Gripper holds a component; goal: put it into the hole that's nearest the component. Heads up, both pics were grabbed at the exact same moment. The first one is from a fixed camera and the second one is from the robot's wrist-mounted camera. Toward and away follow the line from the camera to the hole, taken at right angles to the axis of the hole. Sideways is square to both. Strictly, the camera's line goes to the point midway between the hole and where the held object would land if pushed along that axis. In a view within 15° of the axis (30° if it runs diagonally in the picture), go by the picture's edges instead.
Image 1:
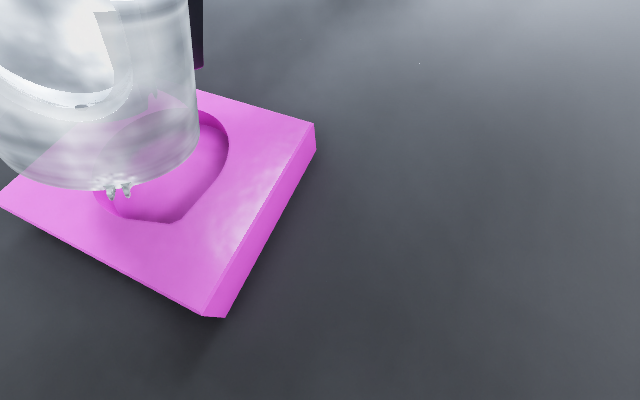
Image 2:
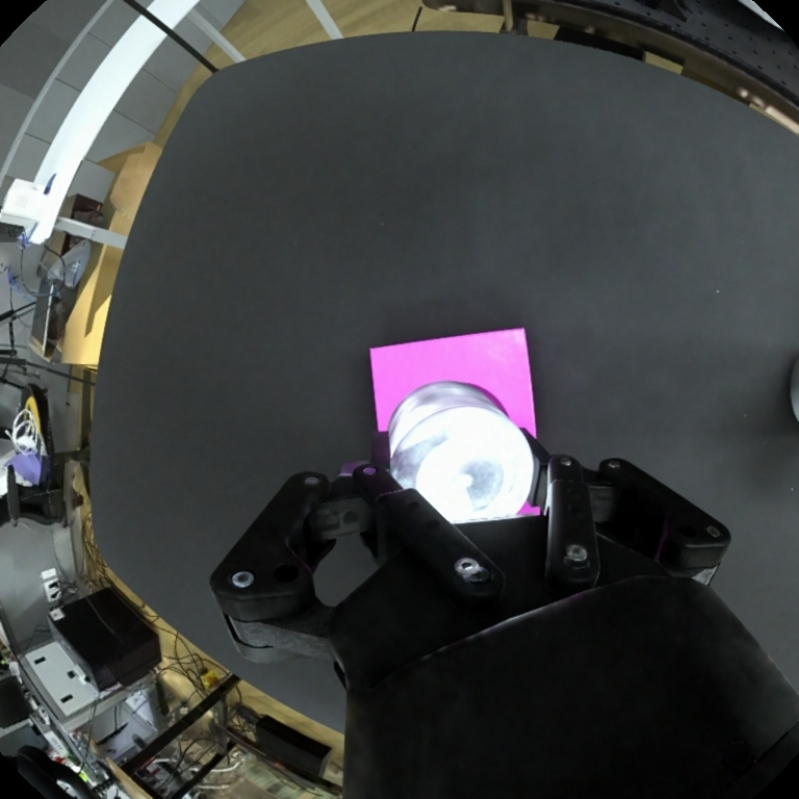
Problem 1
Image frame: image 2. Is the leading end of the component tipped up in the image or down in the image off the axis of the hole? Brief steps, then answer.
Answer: Leading end at (441, 441)
50 mm back along its center line: (460, 486)
If it were straight, that would be at (418, 458)
The difference has a component of 28.2 px down in the image
At about 2.57 px/mm, that's 28.2 / 2.57 = 11.0 mm
Its back end leans asin(11.0 / 50) = 13° that way, so its leading end points up in the image
Answer: up
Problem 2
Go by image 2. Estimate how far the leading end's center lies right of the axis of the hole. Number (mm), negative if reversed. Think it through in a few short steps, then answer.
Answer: Leading end at (441, 441), hole at (455, 440)
Gap along the axis ≈ 21.9 mm
Pushed straight in, it lands at (447, 436)
Its miss has a component of 7.7 px left
Scale that way ≈ 1.75 px/mm
Offset = 7.7 / 1.75 = 4.4 mm
Answer: -4.4
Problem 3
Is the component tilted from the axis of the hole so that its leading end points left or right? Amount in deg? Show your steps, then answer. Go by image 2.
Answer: Leading end at (441, 441)
50 mm back along its center line: (460, 486)
If it were straight, that would be at (418, 458)
The difference has a component of 40.7 px right
At about 2.61 px/mm, that's 40.7 / 2.61 = 15.6 mm
Its back end leans asin(15.6 / 50) = 18° that way, so its leading end points left
Answer: 18 degrees left
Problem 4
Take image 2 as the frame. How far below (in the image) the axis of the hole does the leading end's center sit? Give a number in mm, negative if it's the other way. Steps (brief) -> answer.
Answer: Leading end at (441, 441), hole at (455, 440)
Gap along the axis ≈ 21.9 mm
Pushed straight in, it lands at (447, 436)
Its miss has a component of 3.9 px up in the image
Scale that way ≈ 1.76 px/mm
Offset = 3.9 / 1.76 = 2.2 mm
Answer: -2.2
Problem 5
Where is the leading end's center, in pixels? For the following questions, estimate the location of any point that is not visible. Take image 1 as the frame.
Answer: (112, 131)
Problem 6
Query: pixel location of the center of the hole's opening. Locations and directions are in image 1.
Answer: (162, 160)
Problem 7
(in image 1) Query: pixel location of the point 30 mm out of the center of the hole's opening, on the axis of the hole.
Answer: (107, 107)
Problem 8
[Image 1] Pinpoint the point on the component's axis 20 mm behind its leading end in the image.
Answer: (89, 79)
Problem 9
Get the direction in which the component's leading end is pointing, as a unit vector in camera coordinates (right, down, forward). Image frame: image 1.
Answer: [-0.30, 0.57, 0.76]
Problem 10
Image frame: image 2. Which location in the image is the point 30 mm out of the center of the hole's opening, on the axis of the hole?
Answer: (447, 448)
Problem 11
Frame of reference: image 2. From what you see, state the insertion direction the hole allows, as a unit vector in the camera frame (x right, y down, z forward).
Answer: [0.28, -0.02, 0.96]
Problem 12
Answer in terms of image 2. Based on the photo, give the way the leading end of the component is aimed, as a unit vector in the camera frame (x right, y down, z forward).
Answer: [-0.04, -0.24, 0.97]
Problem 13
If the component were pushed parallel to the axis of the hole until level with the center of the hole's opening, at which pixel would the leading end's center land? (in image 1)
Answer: (151, 165)
